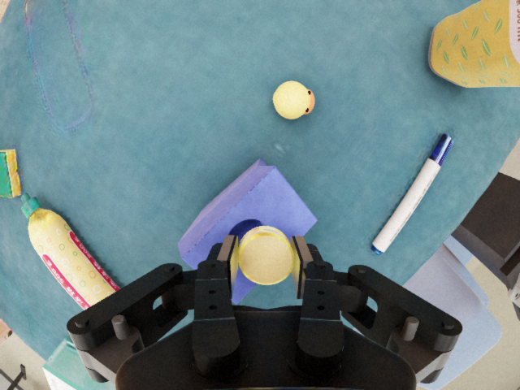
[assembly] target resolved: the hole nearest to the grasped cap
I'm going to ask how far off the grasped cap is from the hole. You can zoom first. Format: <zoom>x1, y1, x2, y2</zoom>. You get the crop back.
<zoom>200, 170, 320, 290</zoom>
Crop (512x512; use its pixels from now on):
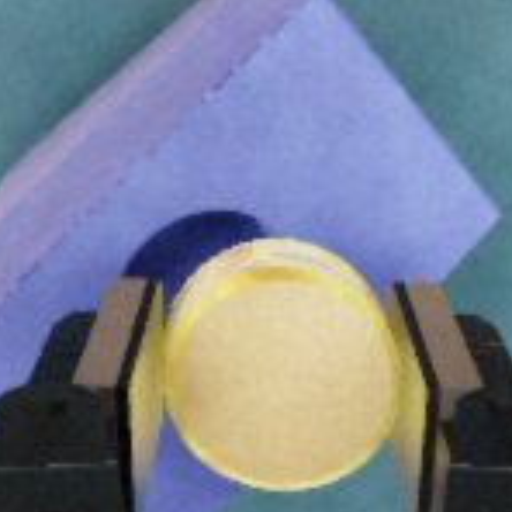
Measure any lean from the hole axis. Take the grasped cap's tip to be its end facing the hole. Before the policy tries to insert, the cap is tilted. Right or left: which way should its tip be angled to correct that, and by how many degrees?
Left, 21 degrees
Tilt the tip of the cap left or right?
Left
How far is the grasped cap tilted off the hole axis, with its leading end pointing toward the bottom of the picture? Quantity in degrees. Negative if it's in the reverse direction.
6
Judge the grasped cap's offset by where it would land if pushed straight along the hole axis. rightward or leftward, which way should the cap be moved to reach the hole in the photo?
leftward
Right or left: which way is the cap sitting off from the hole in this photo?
right
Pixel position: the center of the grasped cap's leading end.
(276, 346)
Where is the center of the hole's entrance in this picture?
(213, 311)
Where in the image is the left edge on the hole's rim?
(111, 321)
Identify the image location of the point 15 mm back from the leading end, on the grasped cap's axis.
(278, 370)
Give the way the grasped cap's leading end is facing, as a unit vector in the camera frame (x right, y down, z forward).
[0.00, -0.01, 1.00]
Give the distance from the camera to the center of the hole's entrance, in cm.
19.0 cm
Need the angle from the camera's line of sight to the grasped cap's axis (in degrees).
13
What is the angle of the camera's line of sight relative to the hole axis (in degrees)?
25
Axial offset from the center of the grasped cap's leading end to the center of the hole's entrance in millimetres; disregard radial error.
21 mm
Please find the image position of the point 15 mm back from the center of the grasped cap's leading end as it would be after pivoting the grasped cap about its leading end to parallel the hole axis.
(317, 378)
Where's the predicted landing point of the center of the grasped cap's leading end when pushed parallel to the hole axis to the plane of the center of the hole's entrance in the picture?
(227, 308)
